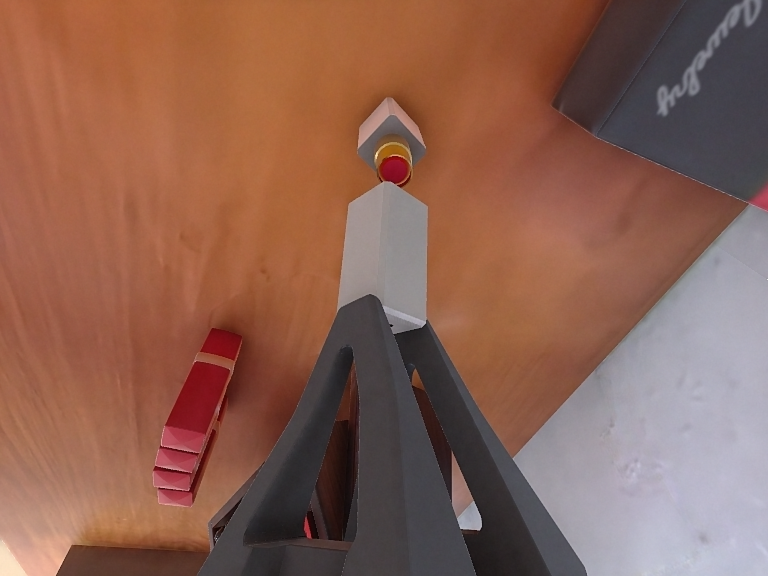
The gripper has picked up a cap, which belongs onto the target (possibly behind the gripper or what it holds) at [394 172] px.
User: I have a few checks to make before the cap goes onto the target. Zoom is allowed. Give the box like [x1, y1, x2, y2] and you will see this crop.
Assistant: [250, 150, 450, 350]
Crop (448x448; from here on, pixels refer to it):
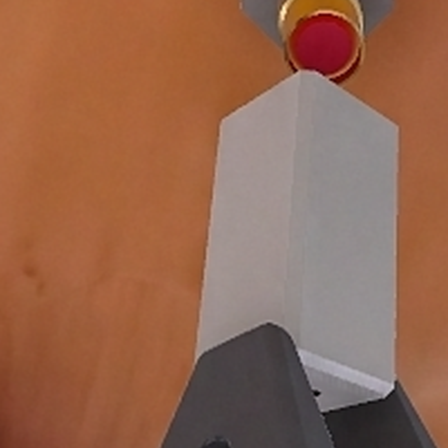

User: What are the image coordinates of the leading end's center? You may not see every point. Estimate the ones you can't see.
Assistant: (309, 127)

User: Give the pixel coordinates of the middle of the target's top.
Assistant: (324, 51)

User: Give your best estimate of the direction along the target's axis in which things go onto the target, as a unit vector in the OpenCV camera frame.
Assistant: [-0.03, -0.60, 0.80]

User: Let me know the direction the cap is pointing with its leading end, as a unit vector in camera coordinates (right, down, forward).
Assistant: [0.06, -0.92, 0.39]

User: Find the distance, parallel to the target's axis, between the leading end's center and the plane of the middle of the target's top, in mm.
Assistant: 9.0 mm

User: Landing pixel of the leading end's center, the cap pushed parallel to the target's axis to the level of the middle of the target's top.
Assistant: (307, 104)

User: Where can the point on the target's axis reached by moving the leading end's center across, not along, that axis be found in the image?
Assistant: (327, 72)

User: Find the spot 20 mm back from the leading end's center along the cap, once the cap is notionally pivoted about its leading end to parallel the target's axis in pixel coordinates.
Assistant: (314, 189)

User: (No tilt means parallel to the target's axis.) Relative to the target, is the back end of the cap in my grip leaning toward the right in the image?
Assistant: No

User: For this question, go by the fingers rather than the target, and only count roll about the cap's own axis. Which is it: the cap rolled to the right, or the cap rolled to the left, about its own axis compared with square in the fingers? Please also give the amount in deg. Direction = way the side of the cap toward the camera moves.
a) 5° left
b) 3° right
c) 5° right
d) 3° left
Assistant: d

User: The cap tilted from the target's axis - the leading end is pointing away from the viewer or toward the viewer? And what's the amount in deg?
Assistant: 30° toward

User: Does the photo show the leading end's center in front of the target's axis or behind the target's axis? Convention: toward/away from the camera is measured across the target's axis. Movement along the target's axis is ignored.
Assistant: behind

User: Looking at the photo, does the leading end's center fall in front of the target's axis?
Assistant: no
